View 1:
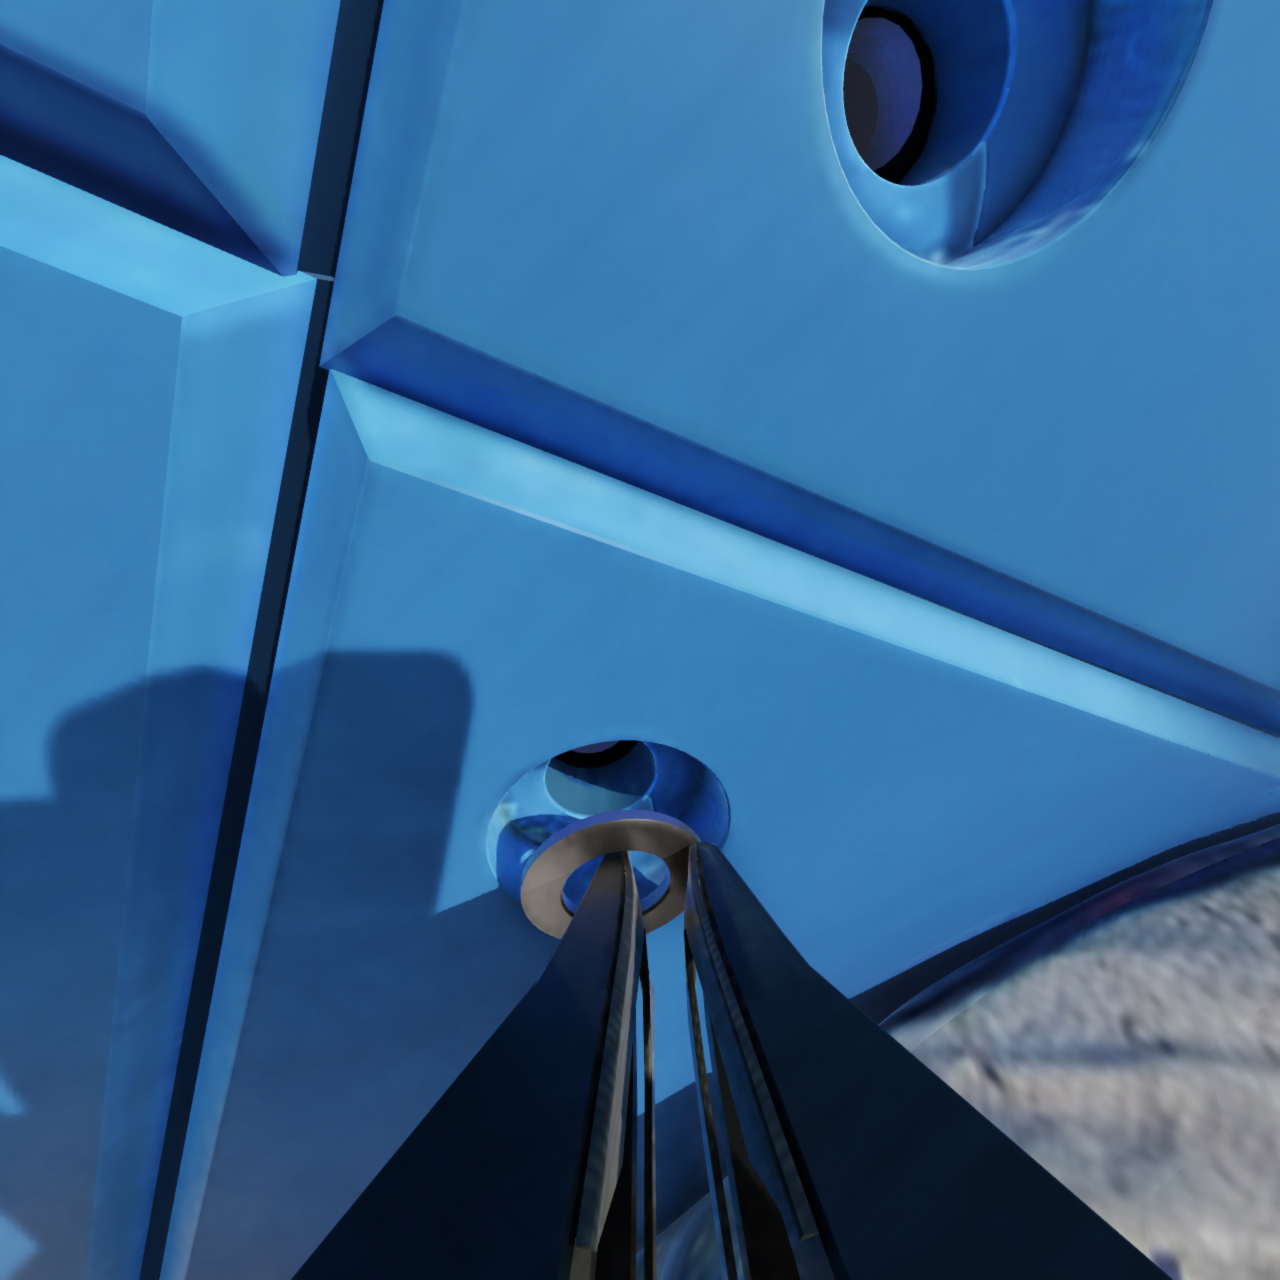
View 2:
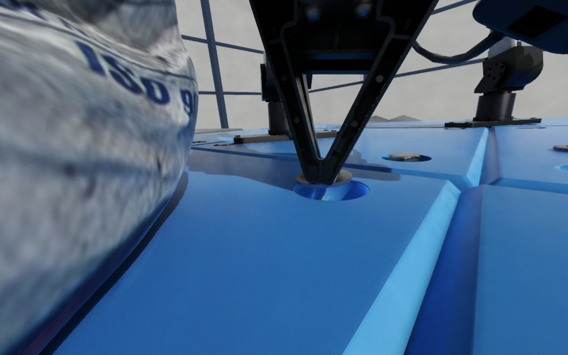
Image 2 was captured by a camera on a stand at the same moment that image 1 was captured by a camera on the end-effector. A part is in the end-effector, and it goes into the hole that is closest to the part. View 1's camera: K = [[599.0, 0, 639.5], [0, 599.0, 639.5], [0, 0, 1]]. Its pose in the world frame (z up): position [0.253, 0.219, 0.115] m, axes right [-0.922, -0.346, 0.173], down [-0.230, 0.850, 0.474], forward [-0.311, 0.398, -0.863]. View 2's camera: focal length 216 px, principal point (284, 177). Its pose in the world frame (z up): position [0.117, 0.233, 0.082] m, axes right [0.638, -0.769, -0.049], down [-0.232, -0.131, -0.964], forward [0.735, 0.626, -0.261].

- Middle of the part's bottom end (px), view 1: (614, 874)
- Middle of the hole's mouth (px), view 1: (612, 838)
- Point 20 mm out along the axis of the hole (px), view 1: (632, 949)
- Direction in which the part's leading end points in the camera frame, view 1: [-0.19, -0.52, 0.83]
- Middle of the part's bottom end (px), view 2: (323, 179)
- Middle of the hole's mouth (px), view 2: (330, 187)
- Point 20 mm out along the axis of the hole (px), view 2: (330, 151)
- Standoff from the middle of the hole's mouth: 4.2 mm
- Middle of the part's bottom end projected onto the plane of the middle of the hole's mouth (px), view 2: (323, 186)
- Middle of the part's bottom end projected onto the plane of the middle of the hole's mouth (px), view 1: (611, 854)

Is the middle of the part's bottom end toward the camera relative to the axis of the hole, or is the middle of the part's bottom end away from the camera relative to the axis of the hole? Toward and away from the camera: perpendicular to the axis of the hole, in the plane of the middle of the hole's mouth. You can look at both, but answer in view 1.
Away

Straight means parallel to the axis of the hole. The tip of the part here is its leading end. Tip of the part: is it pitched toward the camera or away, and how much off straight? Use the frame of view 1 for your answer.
Toward, 3°

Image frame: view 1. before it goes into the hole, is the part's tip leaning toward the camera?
yes

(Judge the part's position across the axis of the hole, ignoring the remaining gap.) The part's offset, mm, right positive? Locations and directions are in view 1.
-0.7 mm

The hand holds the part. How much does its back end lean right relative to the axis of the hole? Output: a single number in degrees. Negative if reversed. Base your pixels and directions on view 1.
+1
